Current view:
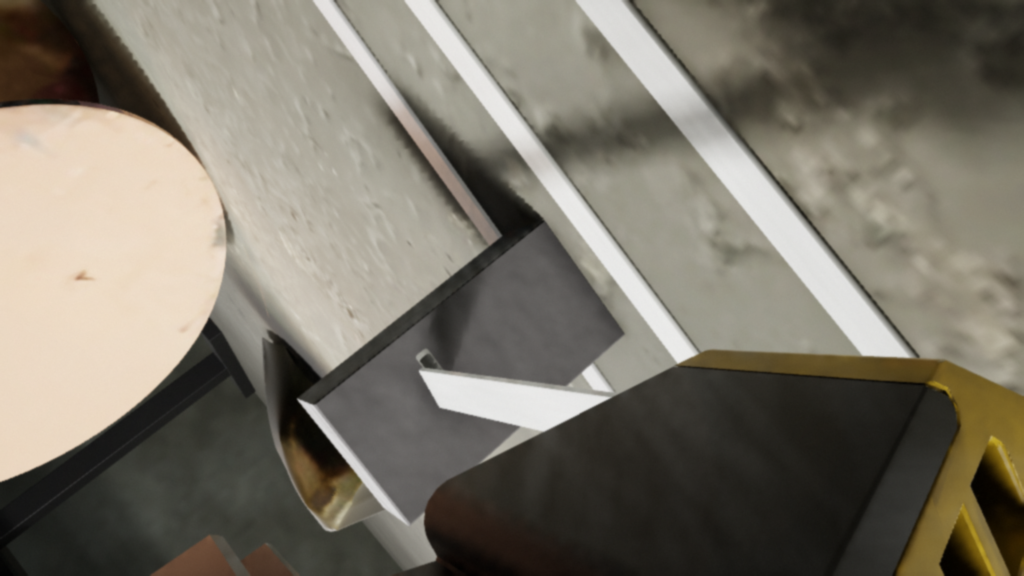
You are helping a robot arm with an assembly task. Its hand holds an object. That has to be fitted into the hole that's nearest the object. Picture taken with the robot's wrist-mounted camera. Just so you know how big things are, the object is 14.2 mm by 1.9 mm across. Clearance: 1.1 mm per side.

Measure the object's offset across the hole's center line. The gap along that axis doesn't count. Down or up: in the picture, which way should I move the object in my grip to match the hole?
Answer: up

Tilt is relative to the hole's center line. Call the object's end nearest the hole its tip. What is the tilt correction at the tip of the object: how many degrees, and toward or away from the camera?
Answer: 5° away from the camera

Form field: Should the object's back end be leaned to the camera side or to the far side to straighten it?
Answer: The back end should be leaned 5° to the camera side.

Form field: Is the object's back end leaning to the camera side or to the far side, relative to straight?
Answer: The back end leans 5° to the far side.

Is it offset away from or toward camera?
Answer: Toward

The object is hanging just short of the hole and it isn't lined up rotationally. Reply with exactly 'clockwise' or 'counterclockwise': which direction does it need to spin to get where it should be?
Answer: counterclockwise
